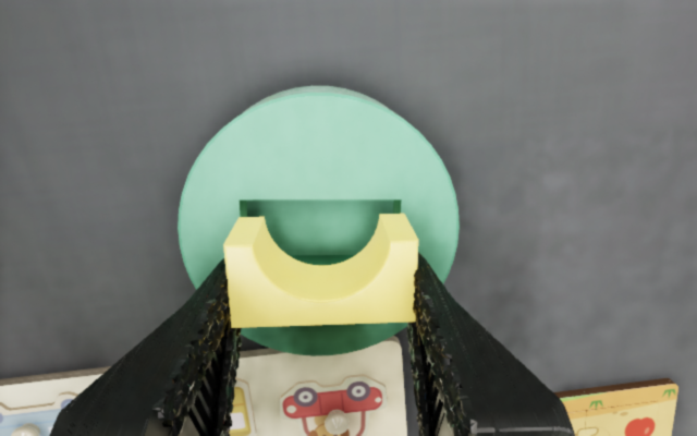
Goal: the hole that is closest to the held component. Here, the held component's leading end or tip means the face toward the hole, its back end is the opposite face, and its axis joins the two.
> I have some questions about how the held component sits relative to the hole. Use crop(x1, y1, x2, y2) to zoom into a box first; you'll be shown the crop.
crop(180, 120, 450, 390)
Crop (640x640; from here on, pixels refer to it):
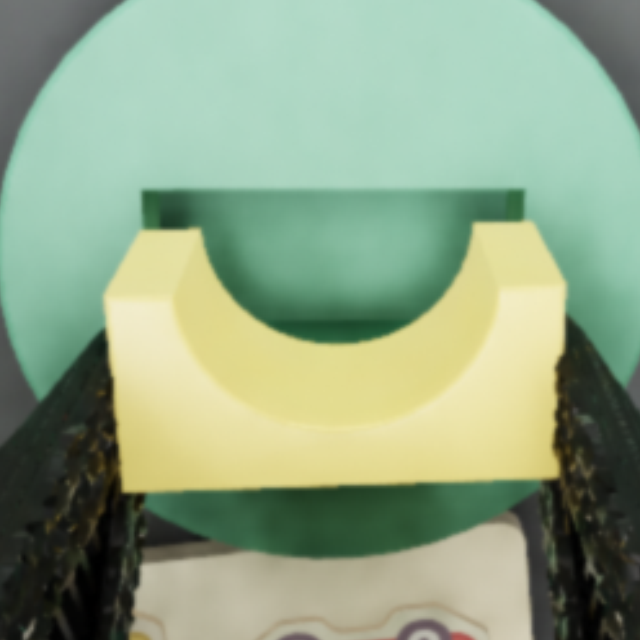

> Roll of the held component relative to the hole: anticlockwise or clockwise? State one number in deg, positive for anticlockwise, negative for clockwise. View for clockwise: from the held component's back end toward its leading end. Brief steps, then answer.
Across its leading end, its midline runs from (148,315) to (528,305)
Matched to the hole, that would run from (148,311) to (528,310)
So it's rolled about 1° anticlockwise
=> 1

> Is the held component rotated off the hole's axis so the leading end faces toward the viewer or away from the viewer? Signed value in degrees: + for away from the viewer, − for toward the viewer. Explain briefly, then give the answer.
If it were straight, the held component would be seen about 23° from end-on
It's seen about 22° from end-on
Its back end leans 23 - 22 = 1° toward the viewer, so its leading end points away from the viewer
=> 1

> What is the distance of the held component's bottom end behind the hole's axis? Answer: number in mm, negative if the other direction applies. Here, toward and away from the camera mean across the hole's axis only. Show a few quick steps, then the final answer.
Leading end at (340,310), hole at (335,277)
Gap along the axis ≈ 8.9 mm
Pushed straight in, it lands at (339,289)
Its miss has a component of 11.4 px away from the viewer
Scale that way ≈ 5.83 px/mm
Offset = 11.4 / 5.83 = 2.0 mm
=> 2.0
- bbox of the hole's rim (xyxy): [140, 189, 525, 363]
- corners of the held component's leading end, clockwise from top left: (141,228), (531,219), (526,387), (155,398)
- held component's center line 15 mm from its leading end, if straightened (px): (341,351)
